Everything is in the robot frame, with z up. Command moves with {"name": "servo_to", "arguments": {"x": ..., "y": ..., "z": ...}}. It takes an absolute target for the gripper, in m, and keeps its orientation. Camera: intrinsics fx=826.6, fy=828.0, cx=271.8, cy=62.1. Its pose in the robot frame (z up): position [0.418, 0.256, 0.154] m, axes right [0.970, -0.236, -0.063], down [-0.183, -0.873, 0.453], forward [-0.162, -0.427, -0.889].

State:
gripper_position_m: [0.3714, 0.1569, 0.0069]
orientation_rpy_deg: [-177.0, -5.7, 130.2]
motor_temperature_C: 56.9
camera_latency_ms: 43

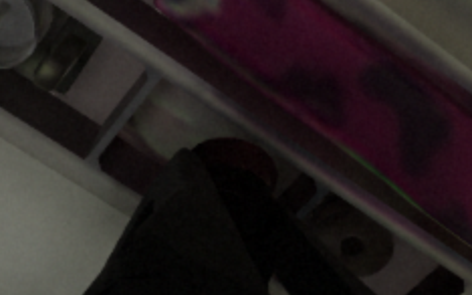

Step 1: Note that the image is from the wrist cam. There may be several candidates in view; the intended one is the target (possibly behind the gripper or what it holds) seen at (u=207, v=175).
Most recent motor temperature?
56.9 C

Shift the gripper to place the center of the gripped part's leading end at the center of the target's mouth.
{"name": "servo_to", "arguments": {"x": 0.3644, "y": 0.1536, "z": 0.0016}}

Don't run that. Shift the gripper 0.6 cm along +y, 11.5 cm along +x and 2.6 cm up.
{"name": "servo_to", "arguments": {"x": 0.4864, "y": 0.1629, "z": 0.0329}}
